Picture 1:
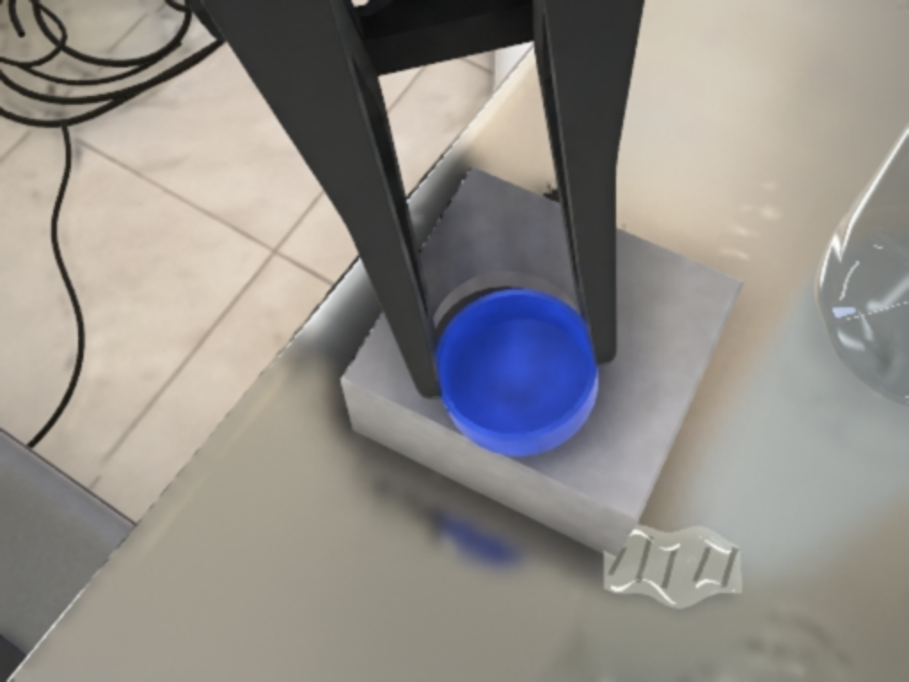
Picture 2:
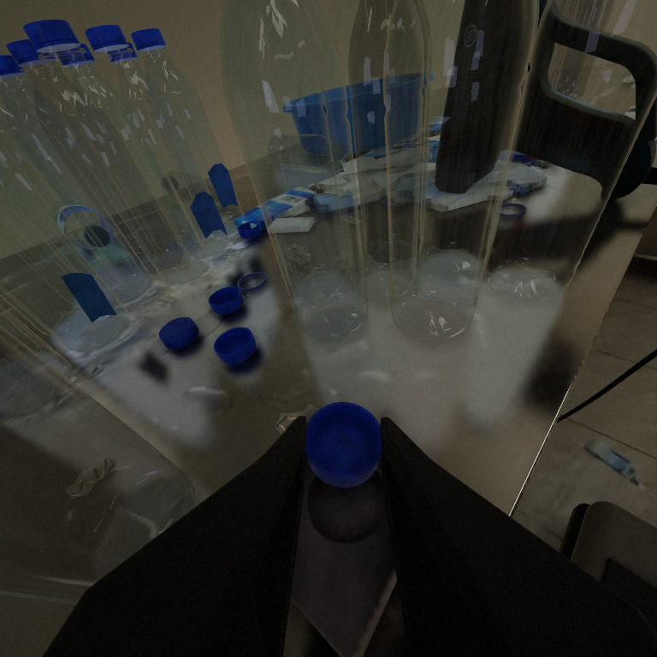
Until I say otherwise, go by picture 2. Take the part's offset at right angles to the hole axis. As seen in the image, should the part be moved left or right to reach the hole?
Left

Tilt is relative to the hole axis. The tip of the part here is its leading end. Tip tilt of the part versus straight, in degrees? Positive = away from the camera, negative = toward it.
+3°

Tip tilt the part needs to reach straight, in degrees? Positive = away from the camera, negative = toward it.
-3°

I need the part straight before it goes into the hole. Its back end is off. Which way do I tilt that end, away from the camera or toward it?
Away from the camera.

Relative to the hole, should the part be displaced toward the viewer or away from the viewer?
Toward the viewer

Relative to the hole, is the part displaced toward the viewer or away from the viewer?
Away from the viewer

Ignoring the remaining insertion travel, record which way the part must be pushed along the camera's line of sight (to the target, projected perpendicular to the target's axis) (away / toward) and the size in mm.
Toward, 12.3 mm

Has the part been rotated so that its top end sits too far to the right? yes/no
yes

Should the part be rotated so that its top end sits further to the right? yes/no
no
